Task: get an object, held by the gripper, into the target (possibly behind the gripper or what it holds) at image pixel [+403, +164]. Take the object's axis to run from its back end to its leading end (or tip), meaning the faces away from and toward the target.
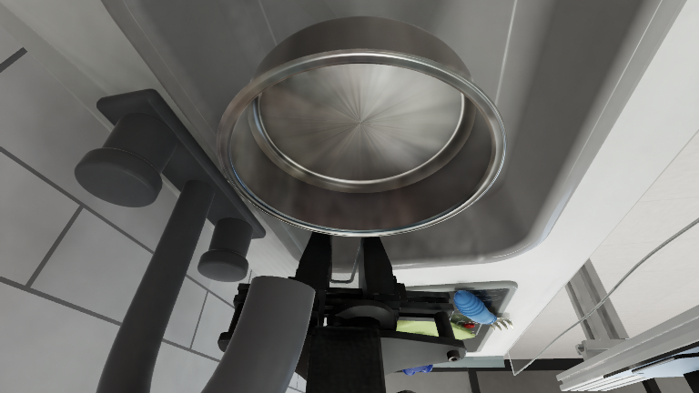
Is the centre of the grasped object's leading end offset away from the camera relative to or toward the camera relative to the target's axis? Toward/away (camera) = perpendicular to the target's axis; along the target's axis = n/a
toward
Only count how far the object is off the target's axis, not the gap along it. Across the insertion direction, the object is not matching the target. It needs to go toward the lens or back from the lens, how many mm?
Back from the lens, 31 mm.
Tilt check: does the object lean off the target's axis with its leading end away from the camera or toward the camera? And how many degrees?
toward, 5 degrees
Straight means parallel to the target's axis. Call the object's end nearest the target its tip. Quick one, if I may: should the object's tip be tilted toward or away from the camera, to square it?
Away
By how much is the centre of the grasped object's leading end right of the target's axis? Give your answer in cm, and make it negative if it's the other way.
-1.8
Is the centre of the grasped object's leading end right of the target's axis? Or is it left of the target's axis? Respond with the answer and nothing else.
left
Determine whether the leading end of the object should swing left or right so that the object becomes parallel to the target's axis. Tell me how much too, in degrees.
left, 1 degree
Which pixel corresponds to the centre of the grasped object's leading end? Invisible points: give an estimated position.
(360, 122)
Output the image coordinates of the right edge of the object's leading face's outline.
(468, 112)
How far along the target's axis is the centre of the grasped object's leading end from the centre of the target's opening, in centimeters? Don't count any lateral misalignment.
0.4 cm
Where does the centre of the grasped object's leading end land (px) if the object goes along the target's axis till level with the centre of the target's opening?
(360, 116)
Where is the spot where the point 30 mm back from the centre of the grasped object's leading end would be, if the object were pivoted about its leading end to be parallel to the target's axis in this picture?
(360, 176)
